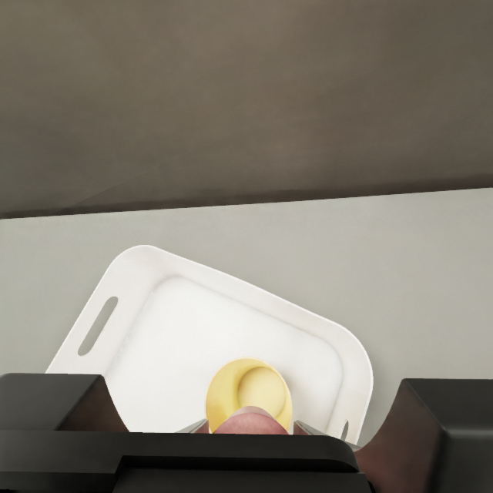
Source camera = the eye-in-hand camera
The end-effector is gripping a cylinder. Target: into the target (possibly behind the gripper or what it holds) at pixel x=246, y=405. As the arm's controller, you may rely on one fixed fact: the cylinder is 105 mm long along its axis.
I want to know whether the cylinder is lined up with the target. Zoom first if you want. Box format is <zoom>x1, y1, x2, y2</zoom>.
<zoom>140, 253, 380, 493</zoom>
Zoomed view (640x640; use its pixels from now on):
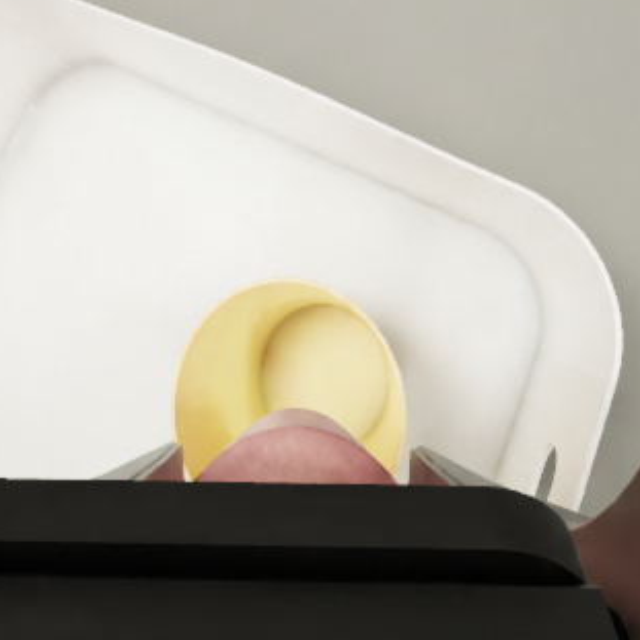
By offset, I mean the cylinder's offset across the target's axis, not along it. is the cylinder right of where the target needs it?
yes
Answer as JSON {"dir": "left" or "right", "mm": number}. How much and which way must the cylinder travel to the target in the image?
{"dir": "left", "mm": 7.6}
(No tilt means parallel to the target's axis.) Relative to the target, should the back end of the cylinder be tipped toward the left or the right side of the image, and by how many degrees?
Toward the left side, 11 degrees
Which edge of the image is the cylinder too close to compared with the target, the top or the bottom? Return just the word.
bottom
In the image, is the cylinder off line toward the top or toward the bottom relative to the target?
Toward the bottom
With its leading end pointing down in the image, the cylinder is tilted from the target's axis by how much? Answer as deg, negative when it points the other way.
+8
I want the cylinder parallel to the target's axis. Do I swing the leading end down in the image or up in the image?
Up
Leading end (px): (296, 498)
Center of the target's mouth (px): (284, 406)
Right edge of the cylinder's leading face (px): (374, 500)
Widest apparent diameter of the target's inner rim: 265 px
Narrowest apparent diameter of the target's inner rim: 225 px
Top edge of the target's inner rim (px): (284, 282)
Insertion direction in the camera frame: [0.22, 0.35, 0.91]
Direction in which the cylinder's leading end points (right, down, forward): [0.02, 0.48, 0.88]
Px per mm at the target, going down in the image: 3.6
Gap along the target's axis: 18.5 mm
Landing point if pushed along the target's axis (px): (308, 480)
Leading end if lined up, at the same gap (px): (270, 418)
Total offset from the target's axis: 20.8 mm
